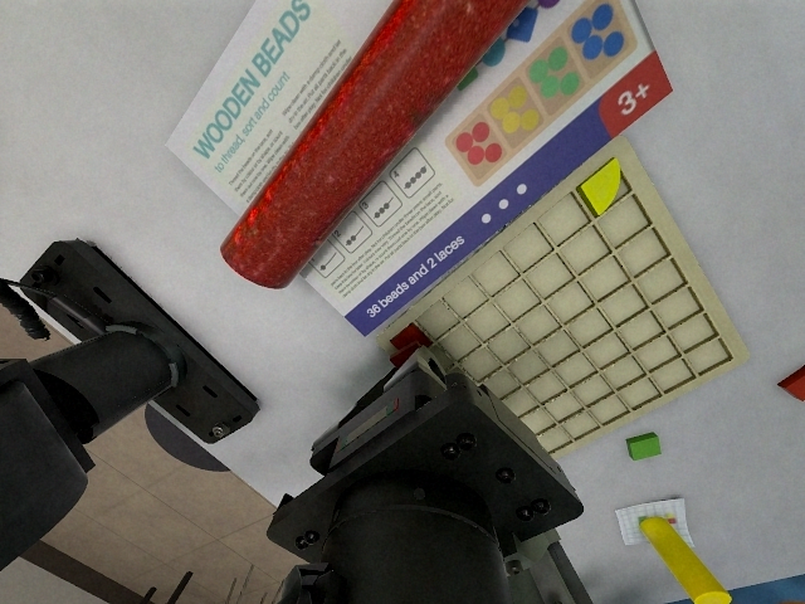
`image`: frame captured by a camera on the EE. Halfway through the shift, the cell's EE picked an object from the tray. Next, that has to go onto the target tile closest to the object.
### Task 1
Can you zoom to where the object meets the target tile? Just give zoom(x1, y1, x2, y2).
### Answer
zoom(340, 280, 470, 410)
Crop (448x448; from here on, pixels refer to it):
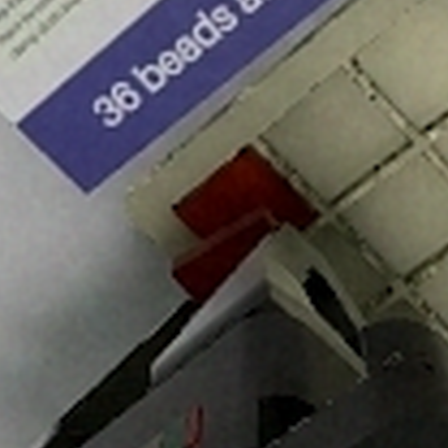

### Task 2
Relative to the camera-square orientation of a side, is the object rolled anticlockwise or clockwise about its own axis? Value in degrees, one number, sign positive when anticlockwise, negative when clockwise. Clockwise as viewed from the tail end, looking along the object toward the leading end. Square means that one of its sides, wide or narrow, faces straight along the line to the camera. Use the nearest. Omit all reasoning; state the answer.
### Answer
35.2

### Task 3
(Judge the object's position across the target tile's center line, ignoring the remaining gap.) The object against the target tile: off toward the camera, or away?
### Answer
away

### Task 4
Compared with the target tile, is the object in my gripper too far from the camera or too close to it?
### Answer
It's too far from the camera.

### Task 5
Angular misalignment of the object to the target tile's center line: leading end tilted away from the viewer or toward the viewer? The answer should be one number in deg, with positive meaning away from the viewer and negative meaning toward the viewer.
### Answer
-1.6

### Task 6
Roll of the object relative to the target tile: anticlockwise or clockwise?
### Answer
clockwise
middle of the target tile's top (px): x=245, y=216
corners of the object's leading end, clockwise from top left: x=171, y=259, x=263, y=203, x=326, y=284, x=235, y=335
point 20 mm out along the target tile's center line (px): x=245, y=262
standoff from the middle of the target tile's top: 1.8 cm
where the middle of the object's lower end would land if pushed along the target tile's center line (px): x=249, y=231
